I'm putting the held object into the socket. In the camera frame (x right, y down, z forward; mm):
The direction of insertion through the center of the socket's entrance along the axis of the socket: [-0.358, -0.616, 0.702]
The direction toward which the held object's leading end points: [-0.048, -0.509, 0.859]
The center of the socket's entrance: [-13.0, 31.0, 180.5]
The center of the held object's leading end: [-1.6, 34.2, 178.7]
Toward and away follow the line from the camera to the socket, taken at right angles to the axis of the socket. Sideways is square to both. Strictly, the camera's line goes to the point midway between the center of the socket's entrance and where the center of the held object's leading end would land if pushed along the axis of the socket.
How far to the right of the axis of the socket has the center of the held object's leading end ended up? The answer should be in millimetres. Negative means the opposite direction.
+9

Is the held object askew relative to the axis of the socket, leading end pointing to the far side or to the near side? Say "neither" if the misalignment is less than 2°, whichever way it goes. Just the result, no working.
Far side

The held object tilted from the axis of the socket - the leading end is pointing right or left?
Right

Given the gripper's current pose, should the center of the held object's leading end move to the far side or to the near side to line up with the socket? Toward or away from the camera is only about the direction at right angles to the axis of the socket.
Near side
